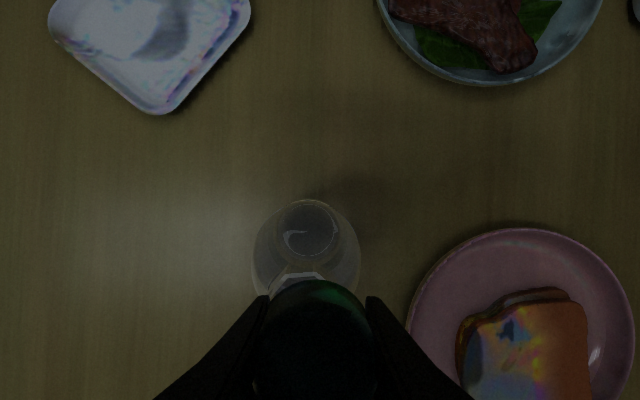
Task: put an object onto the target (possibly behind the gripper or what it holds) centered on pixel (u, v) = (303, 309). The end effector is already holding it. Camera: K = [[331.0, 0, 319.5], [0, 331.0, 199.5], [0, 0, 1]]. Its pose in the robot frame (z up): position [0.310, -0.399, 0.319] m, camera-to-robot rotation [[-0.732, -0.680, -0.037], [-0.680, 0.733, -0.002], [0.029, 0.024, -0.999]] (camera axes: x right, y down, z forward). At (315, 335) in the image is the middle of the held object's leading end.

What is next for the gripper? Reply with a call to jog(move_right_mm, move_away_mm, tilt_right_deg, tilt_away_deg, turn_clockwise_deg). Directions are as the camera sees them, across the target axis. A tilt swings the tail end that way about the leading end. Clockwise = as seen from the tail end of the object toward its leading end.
jog(-3.6, -3.5, 0, 1, 0)
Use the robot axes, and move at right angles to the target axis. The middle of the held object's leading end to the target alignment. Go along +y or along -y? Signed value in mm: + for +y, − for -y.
-0.2
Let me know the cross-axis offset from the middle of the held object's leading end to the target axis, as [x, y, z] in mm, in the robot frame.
[5.0, -0.2, 0.0]
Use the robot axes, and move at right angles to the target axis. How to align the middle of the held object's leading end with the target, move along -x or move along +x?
+x
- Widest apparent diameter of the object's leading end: 114 px
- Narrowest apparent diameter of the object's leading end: 111 px
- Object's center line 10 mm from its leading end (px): (315, 352)
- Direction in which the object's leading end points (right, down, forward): [-0.02, -0.01, 1.00]
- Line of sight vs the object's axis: 23.1 deg
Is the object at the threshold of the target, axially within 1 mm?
No
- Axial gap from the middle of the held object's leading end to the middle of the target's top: 11.2 mm
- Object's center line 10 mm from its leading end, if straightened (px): (315, 352)
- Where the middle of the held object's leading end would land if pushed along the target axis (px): (314, 320)
